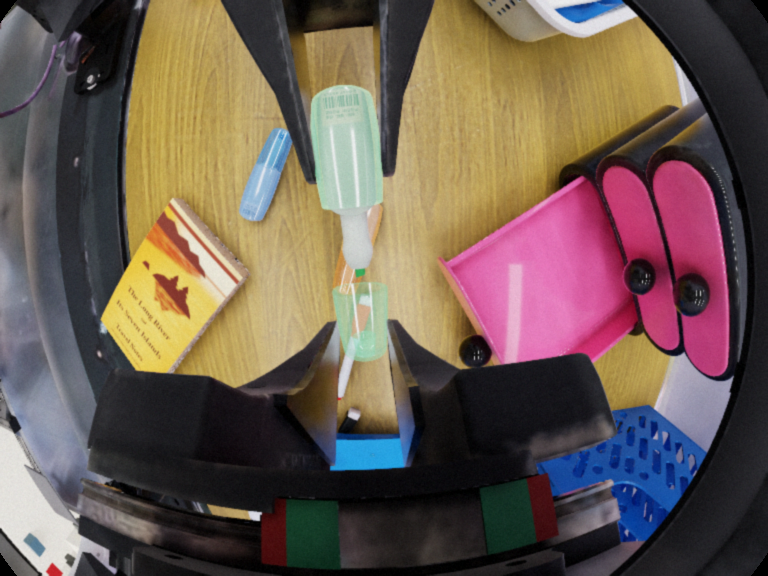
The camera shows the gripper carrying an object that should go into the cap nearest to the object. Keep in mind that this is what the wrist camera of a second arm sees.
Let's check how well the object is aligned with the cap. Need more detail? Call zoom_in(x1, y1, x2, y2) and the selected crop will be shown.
zoom_in(270, 170, 420, 320)
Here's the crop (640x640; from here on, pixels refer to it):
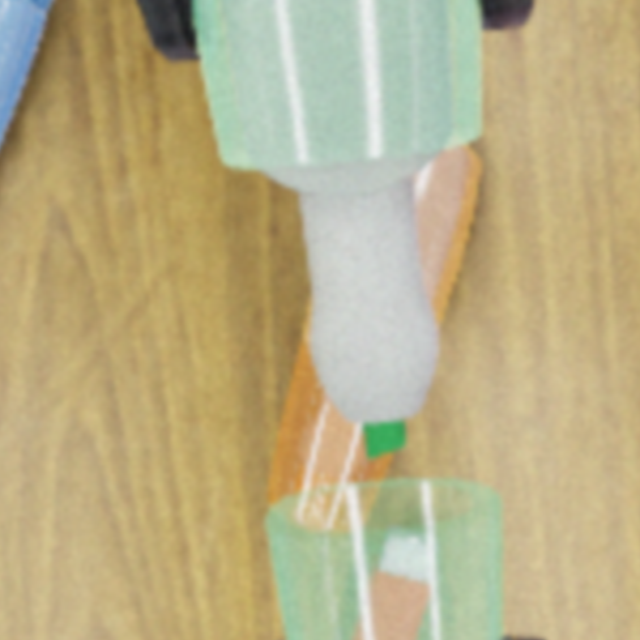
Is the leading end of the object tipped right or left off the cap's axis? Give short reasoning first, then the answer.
Leading end at (387, 457)
30 mm back along its center line: (355, 179)
If it were straight, that would be at (365, 175)
The difference has a component of 10.3 px left
At about 10.27 px/mm, that's 10.3 / 10.27 = 1.0 mm
Its back end leans asin(1.0 / 30) = 2° that way, so its leading end points right
So: right
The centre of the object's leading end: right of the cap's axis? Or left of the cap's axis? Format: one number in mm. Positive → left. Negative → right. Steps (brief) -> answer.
Leading end at (387, 457), cap at (383, 507)
Gap along the axis ≈ 4.8 mm
Pushed straight in, it lands at (390, 498)
Its miss has a component of 7.7 px right
Scale that way ≈ 9.45 px/mm
Offset = 7.7 / 9.45 = 0.8 mm
So: -0.8
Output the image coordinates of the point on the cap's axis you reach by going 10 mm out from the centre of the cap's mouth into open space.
(376, 418)
